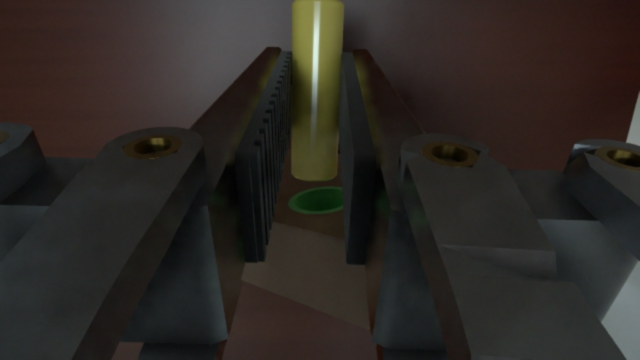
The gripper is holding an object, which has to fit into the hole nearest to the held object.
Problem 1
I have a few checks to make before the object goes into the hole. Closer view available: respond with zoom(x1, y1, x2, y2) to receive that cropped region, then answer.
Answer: zoom(170, 20, 410, 260)
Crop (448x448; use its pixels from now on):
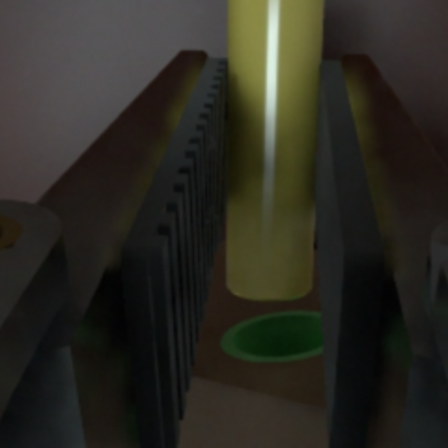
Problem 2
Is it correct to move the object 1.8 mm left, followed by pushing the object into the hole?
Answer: Not yet. That move goes the wrong way. Tilt the object's back end 8 degrees left, pivoting on its leading end. Move the object 1.8 mm right. Then guide it straight in.
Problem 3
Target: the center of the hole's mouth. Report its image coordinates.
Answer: (284, 334)
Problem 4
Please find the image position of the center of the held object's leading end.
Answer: (269, 297)
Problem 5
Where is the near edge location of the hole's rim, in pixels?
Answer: (287, 355)
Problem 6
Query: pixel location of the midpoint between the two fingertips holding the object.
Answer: (272, 129)
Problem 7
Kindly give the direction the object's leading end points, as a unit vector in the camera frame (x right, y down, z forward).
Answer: [-0.03, 0.95, 0.31]
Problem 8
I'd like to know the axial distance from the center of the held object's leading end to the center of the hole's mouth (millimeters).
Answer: 6.8
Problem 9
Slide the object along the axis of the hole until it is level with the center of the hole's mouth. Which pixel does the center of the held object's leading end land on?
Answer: (273, 334)
